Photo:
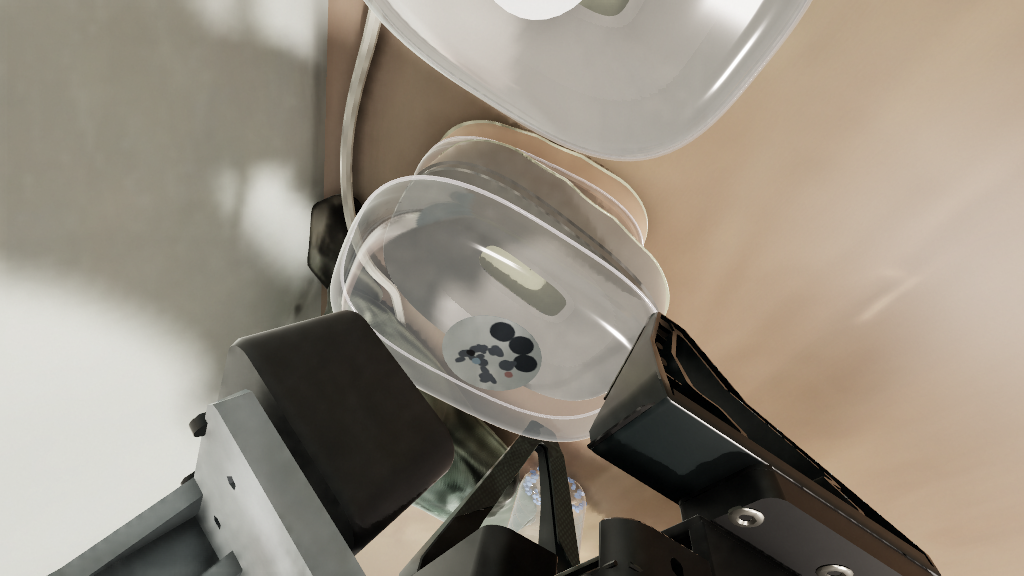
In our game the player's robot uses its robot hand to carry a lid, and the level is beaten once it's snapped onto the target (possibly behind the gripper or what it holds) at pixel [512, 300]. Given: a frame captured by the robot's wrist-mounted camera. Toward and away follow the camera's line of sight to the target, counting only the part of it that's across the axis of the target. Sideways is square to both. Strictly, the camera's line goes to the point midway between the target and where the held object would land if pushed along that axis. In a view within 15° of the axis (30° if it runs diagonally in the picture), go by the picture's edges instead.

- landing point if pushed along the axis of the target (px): (512,297)
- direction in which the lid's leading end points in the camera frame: [0.14, -0.55, 0.83]
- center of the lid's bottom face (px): (500,319)

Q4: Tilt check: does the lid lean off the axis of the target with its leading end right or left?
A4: left

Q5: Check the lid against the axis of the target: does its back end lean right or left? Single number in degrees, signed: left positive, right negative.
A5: -9
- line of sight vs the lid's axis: 39°
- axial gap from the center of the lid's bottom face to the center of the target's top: 0.0170 m
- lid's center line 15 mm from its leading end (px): (494,342)

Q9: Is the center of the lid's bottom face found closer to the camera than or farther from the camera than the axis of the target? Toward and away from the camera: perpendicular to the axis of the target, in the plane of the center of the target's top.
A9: closer

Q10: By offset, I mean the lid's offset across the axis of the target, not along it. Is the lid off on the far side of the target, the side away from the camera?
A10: No
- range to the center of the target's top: 17.2 cm
